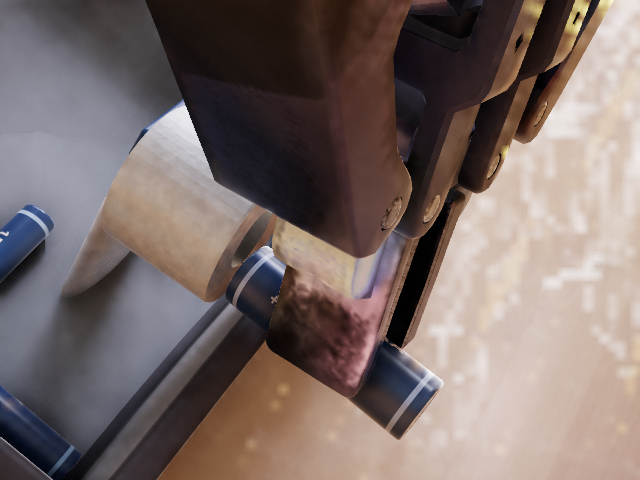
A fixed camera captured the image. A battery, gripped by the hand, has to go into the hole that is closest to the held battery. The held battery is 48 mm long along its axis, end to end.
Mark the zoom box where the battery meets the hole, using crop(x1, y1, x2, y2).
crop(130, 90, 480, 440)
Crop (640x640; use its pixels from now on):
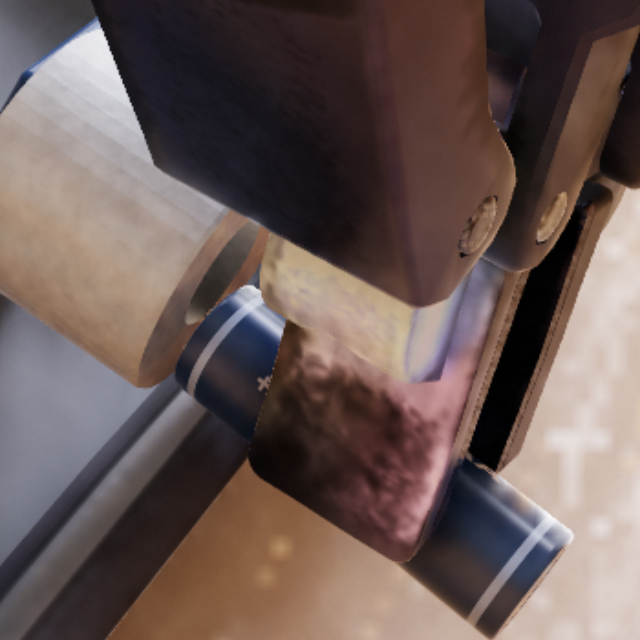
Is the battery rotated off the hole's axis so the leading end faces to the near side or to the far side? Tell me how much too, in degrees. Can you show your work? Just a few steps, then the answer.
If it were straight, the battery would be seen about 79° from end-on
It's seen about 71° from end-on
Its rear end leans 79 - 71 = 8° to the near side, so its leading end points to the far side
Final answer: far side, 8 degrees
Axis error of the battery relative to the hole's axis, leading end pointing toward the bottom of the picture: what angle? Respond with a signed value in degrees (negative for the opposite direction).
-4
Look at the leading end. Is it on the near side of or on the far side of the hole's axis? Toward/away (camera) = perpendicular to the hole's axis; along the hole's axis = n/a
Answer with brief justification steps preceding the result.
Leading end at [207, 329], hole at [222, 272]
Gap along the axis ≈ 3.4 mm
Pushed straight in, it lands at [183, 313]
Its miss has a component of 9.3 px to the near side
Scale that way ≈ 1.75 px/mm
Offset = 9.3 / 1.75 = 5.3 mm
Final answer: near side
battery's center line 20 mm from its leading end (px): [337, 433]
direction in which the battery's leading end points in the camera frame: [-0.76, -0.58, 0.29]
